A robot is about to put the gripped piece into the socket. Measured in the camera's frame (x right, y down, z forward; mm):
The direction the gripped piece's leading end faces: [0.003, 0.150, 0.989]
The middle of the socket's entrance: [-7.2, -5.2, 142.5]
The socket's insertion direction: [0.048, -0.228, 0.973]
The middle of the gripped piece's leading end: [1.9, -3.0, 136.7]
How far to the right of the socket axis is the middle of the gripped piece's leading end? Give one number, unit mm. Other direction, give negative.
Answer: 9.4
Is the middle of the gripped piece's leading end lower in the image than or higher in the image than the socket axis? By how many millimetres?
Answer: Lower, 0.8 mm
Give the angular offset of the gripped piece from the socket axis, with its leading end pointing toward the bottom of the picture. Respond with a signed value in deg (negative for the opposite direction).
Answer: 22
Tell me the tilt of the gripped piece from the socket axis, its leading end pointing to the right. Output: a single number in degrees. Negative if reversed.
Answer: -2
